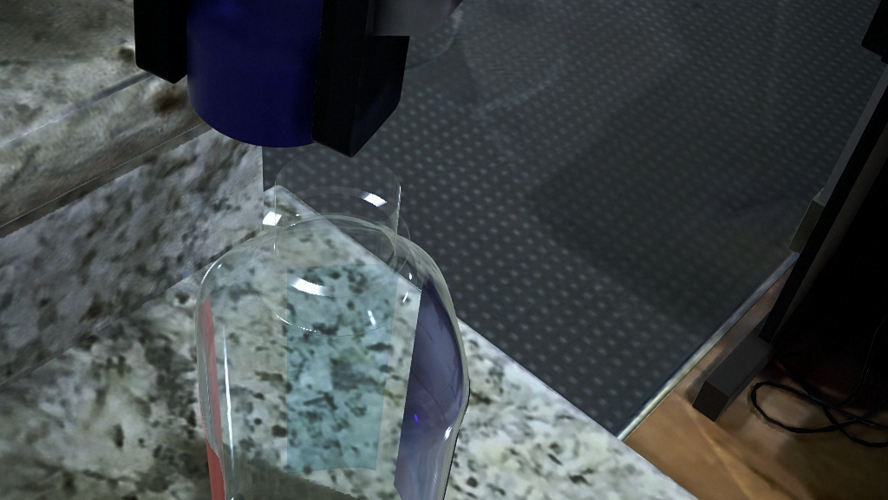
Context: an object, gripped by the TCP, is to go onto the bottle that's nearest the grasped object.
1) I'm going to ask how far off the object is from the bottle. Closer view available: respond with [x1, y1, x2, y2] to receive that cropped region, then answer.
[100, 0, 490, 390]
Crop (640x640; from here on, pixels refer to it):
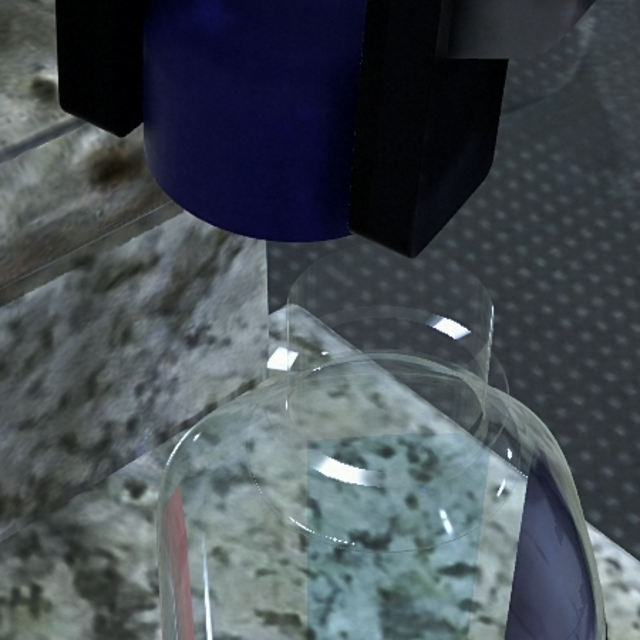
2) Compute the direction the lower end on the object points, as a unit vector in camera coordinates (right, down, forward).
[-0.16, 0.65, 0.74]
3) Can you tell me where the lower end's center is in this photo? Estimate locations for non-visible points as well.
[286, 148]
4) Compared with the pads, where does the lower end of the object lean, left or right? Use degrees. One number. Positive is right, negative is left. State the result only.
-2
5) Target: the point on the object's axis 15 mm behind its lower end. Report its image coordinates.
[292, 39]
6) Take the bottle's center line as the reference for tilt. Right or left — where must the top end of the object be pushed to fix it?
It must be pushed to the left.
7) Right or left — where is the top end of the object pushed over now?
It is pushed over to the right.
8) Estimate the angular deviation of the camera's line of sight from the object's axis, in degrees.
50°
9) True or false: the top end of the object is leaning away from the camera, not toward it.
False
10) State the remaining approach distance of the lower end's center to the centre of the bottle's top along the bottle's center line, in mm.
23 mm
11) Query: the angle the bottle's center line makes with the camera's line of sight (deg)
48°
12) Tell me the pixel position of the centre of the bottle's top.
[391, 309]
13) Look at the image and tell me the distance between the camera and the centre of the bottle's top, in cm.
20.4 cm
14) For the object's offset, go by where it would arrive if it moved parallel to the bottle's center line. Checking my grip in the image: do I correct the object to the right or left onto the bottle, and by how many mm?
Right, 12 mm
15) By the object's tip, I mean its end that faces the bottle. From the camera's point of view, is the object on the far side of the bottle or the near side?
The far side
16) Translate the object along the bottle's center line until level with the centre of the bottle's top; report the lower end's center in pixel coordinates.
[289, 299]
